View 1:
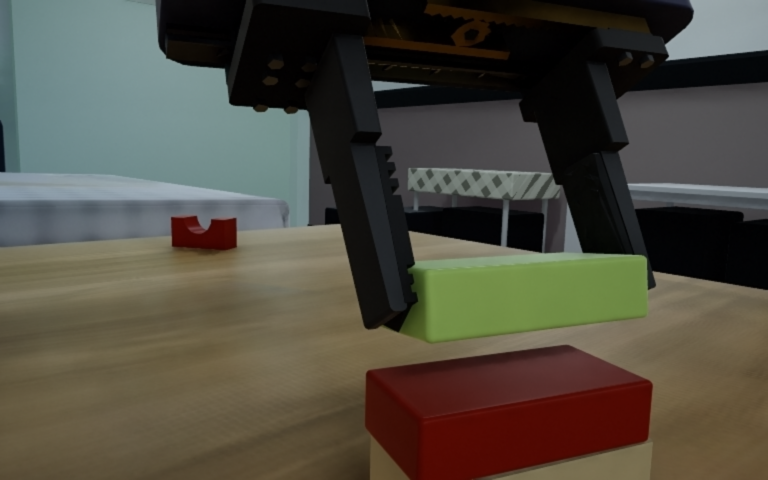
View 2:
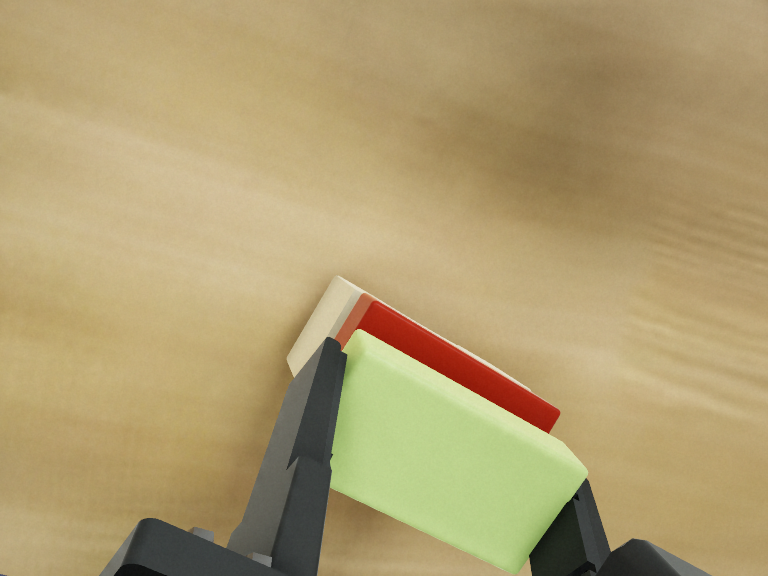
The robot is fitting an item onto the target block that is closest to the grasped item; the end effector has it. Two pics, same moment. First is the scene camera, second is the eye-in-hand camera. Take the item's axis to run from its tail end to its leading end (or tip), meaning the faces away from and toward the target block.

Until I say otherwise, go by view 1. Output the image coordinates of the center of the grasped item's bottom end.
[509, 321]
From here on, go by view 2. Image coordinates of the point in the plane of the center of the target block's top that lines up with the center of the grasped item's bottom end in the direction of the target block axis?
[417, 423]
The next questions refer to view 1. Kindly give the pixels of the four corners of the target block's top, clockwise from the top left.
[362, 368], [567, 342], [657, 380], [420, 421]
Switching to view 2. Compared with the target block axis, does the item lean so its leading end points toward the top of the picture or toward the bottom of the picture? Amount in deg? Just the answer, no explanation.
Up, 6 degrees
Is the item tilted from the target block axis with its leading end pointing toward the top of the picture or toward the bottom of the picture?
Up
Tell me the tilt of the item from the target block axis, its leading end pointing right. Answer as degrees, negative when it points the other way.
+4
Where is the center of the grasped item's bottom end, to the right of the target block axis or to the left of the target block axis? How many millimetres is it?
Left, 7 mm
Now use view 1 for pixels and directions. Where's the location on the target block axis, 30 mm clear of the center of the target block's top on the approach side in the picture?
[514, 246]
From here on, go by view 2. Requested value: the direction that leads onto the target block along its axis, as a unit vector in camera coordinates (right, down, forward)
[-0.24, -0.14, 0.96]
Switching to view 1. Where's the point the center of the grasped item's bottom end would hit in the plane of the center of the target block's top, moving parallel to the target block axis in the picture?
[506, 364]
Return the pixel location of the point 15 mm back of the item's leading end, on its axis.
[507, 259]
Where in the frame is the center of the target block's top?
[507, 374]
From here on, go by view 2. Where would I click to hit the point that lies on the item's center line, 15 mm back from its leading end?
[447, 471]
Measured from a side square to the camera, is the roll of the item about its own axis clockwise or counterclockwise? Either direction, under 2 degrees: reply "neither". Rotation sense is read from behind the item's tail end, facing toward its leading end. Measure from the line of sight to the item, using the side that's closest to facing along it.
Counterclockwise
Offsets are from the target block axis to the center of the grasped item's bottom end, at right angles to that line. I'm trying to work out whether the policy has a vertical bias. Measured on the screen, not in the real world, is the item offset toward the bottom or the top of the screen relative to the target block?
Bottom
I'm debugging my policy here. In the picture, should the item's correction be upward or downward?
Upward
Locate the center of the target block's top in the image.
[443, 409]
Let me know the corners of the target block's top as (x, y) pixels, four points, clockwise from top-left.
[374, 298], [565, 411], [505, 511], [308, 407]
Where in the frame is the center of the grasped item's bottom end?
[430, 439]
